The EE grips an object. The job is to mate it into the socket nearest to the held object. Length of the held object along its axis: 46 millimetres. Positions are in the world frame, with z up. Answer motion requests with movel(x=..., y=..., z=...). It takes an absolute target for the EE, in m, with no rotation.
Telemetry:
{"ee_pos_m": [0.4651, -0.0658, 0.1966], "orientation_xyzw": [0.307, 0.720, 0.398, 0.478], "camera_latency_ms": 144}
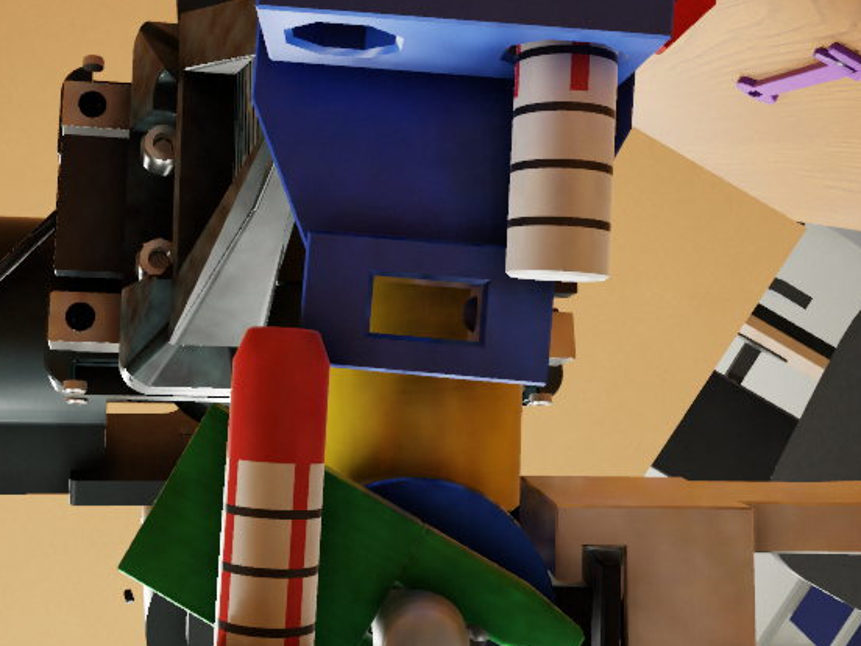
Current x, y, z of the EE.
[0.4651, -0.0658, 0.1966]

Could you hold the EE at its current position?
movel(x=0.4651, y=-0.0658, z=0.1966)
